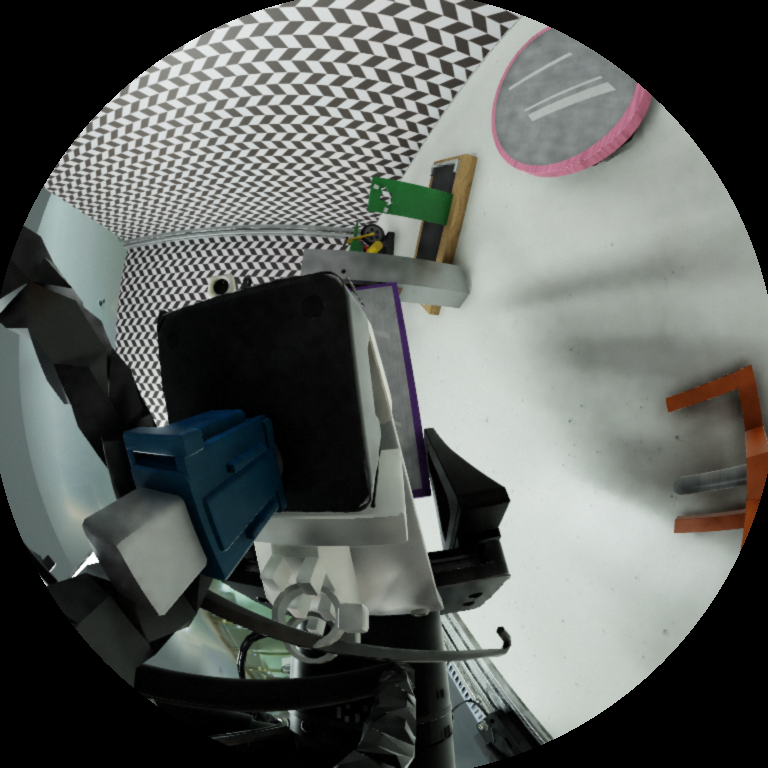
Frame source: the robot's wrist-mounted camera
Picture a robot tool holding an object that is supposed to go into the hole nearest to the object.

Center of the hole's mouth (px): (358, 288)
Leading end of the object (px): (359, 290)
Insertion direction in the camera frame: [-0.10, -0.92, 0.39]
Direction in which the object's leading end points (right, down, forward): [-0.09, -0.87, 0.48]
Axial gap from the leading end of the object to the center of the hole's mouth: 0.42 cm
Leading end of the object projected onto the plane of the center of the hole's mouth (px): (358, 286)
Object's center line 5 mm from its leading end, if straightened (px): (359, 294)
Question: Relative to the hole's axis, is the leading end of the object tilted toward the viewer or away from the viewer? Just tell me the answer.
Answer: Away
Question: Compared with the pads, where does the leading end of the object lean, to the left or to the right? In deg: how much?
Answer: Can't tell exactly from this view: probably between 18 degrees left and 11 degrees right. I'd look again from closer, or from another side.
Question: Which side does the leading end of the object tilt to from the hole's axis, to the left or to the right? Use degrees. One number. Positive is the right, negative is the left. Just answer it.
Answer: 0
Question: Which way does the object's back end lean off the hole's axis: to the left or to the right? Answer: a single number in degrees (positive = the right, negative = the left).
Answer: 0
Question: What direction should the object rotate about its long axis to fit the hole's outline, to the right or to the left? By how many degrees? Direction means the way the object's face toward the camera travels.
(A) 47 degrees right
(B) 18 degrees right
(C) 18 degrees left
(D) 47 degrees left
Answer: B
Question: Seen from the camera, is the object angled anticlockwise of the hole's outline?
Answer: Yes
